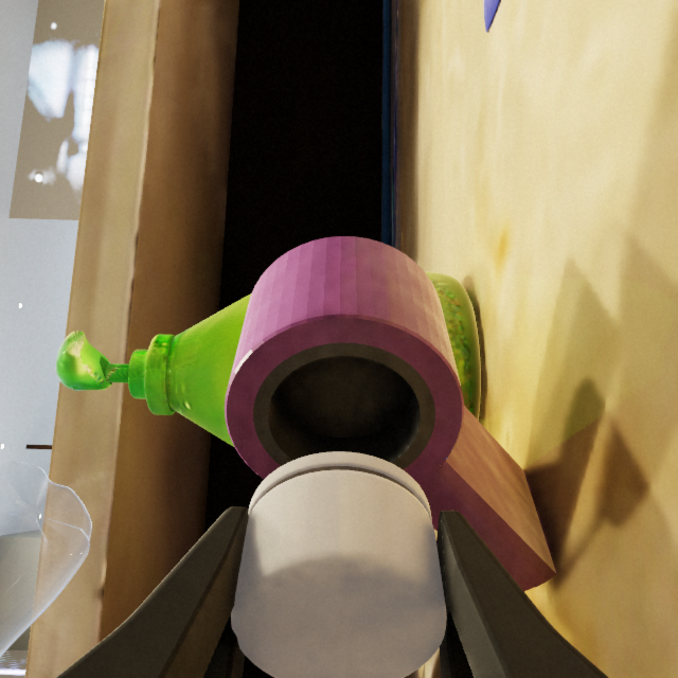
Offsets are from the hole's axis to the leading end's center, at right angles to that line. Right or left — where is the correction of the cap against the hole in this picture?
Right
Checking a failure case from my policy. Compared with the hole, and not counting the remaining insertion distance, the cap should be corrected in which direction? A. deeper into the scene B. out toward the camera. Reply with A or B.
A
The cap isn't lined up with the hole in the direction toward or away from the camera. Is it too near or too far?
Too near
